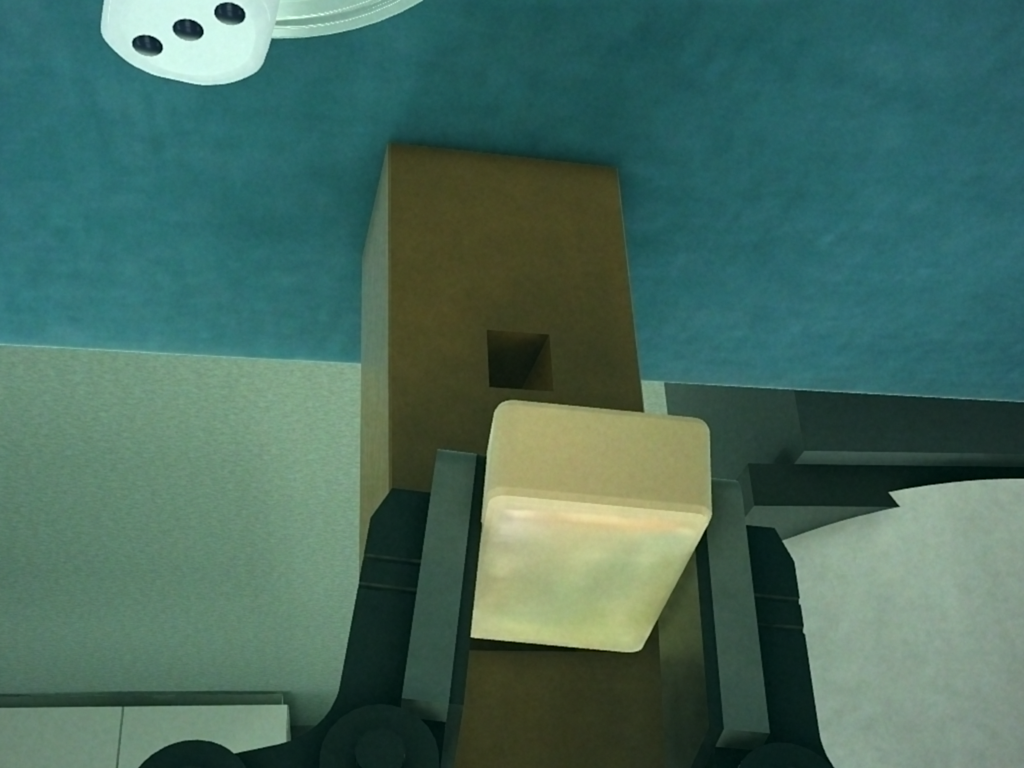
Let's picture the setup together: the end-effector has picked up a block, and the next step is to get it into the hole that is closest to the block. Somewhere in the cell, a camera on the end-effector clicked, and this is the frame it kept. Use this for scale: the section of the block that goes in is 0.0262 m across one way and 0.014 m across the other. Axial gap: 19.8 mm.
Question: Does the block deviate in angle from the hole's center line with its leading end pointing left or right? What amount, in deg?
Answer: Right, 7.2 degrees

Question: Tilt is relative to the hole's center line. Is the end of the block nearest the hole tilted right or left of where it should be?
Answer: right

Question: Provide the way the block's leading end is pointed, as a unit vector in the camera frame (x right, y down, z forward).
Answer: [-0.10, 0.57, 0.82]

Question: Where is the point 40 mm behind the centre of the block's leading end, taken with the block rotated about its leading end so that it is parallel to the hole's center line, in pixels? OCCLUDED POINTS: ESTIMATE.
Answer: (638, 499)

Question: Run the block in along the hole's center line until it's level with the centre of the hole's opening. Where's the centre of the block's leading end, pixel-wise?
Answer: (519, 643)

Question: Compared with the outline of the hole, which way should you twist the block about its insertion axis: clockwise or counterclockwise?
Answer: Twist it counterclockwise.

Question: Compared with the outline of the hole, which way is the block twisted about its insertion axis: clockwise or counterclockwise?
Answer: It's twisted clockwise.

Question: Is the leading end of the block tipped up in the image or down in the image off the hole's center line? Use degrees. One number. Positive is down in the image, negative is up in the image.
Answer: 6.0

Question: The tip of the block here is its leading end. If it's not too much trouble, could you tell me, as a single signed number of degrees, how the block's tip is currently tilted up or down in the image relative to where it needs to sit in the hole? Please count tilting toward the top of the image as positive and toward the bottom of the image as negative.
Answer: -6.0°

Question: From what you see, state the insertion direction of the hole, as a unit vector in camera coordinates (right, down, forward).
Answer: [-0.23, 0.47, 0.85]

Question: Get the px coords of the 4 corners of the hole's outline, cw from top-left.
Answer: (445, 549), (614, 555), (623, 653), (448, 650)

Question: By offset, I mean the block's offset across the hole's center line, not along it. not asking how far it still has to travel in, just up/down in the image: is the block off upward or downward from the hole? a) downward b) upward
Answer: a

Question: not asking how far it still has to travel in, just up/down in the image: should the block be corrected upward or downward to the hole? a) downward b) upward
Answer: b

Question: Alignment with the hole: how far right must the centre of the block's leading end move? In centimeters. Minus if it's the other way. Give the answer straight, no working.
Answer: 0.3

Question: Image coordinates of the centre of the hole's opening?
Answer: (534, 601)

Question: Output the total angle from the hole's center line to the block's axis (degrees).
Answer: 9.4 degrees
